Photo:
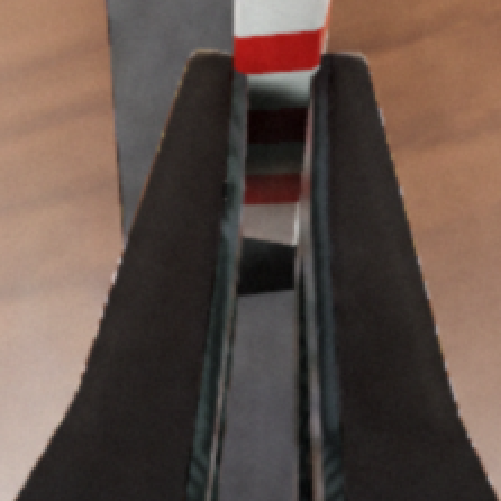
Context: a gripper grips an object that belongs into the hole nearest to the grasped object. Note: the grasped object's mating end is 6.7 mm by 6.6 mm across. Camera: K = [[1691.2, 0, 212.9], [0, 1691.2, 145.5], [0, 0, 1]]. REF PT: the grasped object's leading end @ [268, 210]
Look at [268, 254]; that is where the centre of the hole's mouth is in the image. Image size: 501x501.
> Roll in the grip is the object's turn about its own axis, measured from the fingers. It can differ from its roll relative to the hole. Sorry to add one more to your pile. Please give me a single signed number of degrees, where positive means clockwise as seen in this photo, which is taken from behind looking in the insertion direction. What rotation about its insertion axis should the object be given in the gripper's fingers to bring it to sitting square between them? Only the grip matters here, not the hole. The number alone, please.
-8
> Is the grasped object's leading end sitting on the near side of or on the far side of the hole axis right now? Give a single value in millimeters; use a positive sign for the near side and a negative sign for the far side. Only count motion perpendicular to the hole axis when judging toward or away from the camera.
9.7
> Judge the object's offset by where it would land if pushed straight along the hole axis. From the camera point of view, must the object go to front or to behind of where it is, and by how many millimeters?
To behind, 9.7 mm
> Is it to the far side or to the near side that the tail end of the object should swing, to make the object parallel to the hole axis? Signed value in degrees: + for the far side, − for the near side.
6
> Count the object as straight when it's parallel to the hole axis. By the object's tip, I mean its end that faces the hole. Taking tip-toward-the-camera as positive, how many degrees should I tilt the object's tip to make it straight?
6 degrees
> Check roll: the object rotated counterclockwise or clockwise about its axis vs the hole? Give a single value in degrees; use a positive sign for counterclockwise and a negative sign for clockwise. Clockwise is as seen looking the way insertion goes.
-16
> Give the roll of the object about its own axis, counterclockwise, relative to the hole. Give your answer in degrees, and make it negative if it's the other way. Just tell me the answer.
-16
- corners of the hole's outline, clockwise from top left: [221, 223], [306, 212], [317, 286], [229, 297]
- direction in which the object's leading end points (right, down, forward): [-0.01, 0.48, 0.88]
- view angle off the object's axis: 27°
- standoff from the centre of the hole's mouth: 23.9 mm
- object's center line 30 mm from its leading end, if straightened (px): [245, 4]
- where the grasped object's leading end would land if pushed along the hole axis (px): [282, 333]
